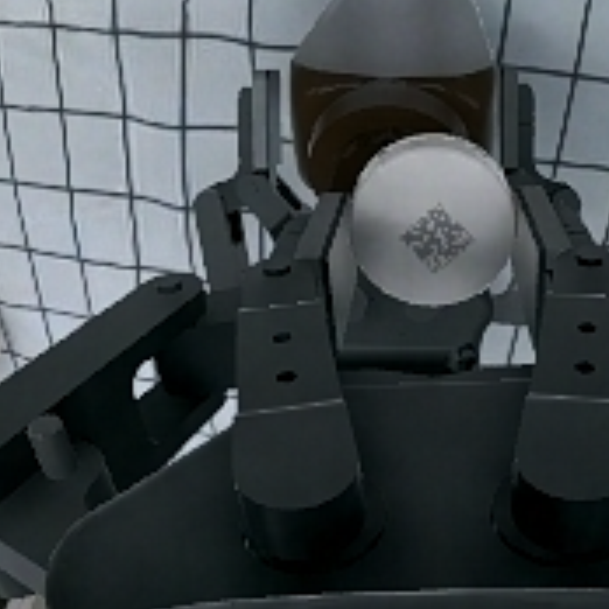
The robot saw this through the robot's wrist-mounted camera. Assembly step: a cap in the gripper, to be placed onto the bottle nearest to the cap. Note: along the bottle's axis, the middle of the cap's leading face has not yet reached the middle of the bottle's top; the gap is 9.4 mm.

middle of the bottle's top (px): (389, 195)
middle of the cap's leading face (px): (432, 212)
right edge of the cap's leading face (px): (513, 213)
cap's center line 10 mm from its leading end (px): (432, 226)
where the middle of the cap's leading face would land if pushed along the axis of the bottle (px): (431, 193)

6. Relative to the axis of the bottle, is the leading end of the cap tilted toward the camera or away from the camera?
away
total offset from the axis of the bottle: 10.6 mm
